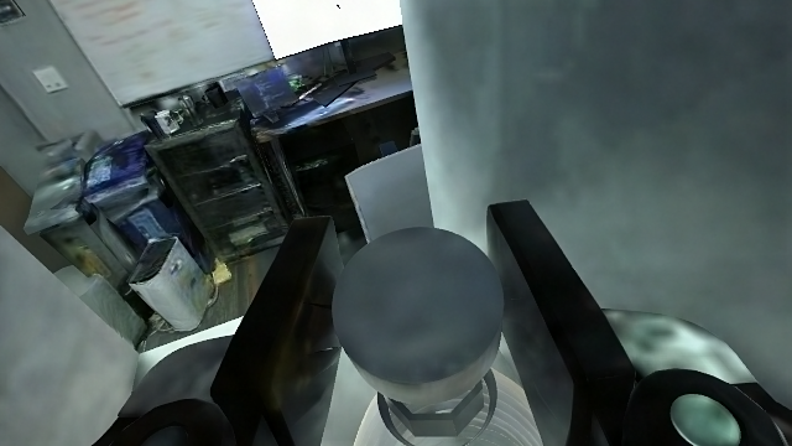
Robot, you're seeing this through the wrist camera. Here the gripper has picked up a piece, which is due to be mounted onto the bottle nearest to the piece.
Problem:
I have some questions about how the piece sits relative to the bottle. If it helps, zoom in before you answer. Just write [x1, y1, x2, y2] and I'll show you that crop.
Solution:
[240, 116, 570, 446]
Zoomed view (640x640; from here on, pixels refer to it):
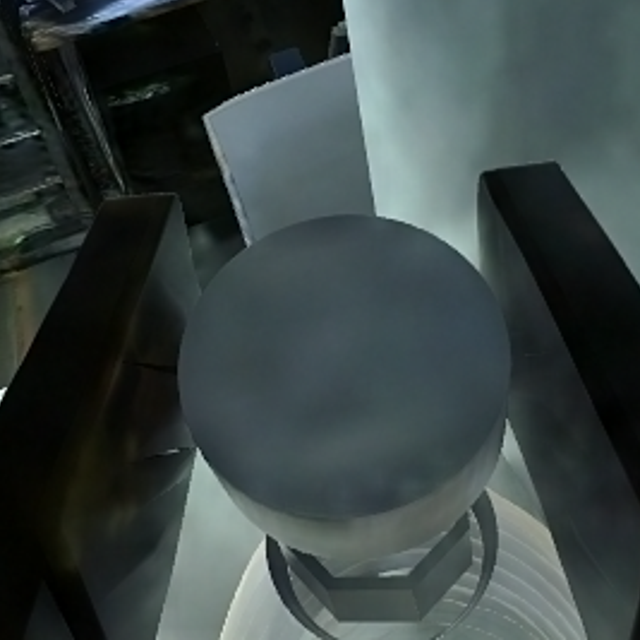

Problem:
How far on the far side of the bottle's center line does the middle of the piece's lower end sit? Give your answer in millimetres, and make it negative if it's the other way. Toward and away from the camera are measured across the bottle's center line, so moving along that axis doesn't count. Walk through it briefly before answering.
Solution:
Leading end at (352, 401), bottle at (369, 493)
Gap along the axis ≈ 19.7 mm
Pushed straight on, it lands at (377, 509)
Its miss has a component of 17.0 px to the near side
Scale that way ≈ 8.52 px/mm
Offset = 17.0 / 8.52 = 2.0 mm
So: -2.0

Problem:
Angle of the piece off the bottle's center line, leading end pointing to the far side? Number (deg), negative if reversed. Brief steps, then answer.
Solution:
If it were straight, the piece would be seen about 36° from end-on
It's seen about 24° from end-on
Its back end leans 36 - 24 = 12° to the near side, so its leading end points to the far side
So: 12

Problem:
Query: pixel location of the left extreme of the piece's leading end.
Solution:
(207, 436)

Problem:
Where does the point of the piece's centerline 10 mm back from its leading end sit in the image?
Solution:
(340, 351)

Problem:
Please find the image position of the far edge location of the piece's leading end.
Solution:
(322, 279)

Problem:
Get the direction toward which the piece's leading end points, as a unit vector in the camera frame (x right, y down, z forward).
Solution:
[0.15, 0.60, 0.78]

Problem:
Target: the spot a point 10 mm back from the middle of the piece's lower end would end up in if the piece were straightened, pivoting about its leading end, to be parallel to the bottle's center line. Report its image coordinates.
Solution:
(335, 331)
